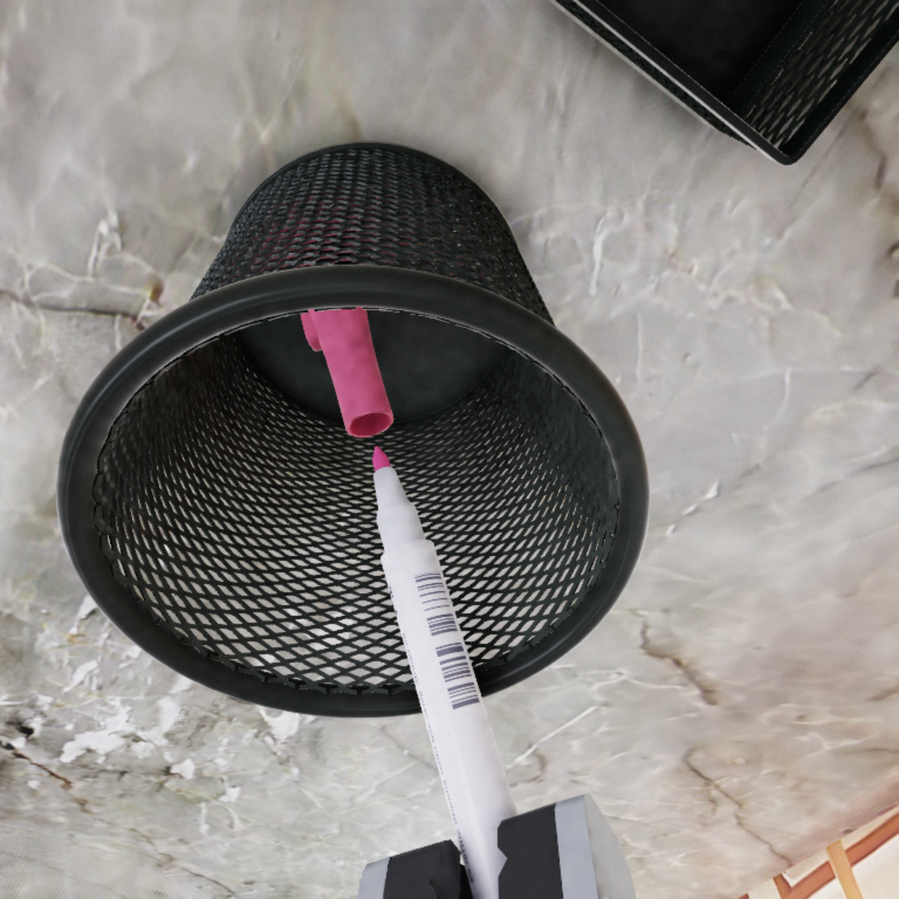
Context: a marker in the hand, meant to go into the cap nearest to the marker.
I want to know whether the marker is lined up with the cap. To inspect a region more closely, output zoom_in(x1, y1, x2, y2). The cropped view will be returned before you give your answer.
zoom_in(300, 360, 520, 580)
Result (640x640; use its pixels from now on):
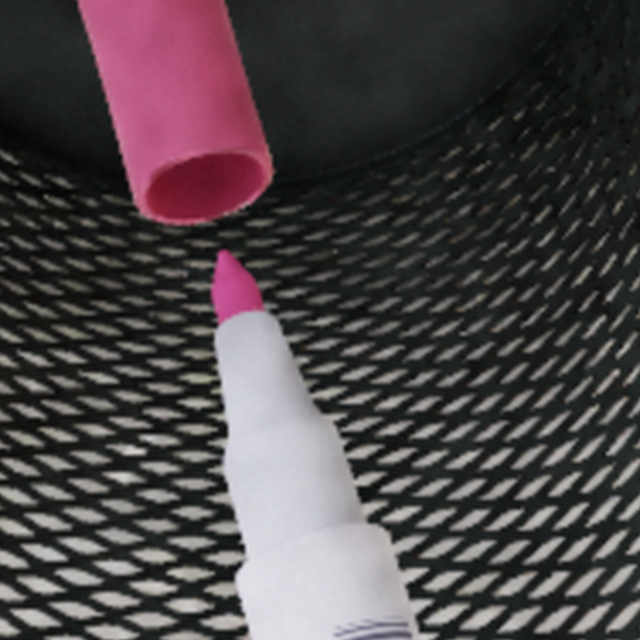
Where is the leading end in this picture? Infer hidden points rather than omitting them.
(223, 253)
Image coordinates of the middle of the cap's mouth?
(205, 186)
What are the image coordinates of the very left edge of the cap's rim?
(145, 203)
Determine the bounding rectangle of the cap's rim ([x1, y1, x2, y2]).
[144, 151, 264, 220]
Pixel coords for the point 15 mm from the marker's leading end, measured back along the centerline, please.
(277, 436)
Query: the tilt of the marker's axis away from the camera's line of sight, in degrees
62
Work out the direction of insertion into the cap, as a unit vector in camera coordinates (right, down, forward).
[-0.29, -0.85, 0.44]
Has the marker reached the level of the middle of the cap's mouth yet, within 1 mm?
No
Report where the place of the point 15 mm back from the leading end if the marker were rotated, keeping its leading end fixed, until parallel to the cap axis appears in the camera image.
(275, 436)
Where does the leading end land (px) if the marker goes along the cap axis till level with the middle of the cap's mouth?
(202, 176)
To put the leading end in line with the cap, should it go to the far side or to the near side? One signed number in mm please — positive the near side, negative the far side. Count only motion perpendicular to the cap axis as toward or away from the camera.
-1.6
